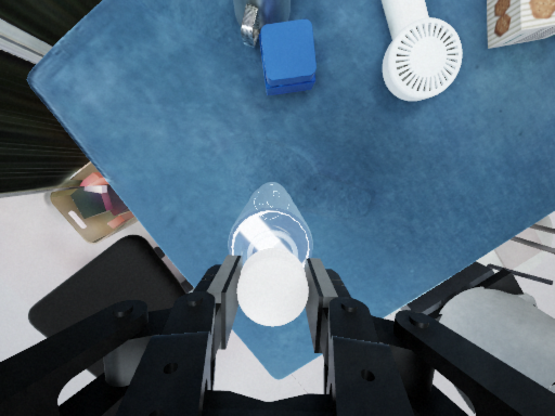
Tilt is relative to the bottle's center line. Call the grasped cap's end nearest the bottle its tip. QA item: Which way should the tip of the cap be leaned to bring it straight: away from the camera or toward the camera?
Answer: The tip should be leaned 5.0° toward the camera.
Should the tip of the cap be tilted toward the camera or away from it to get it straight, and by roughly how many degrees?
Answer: Toward the camera, 5.0°
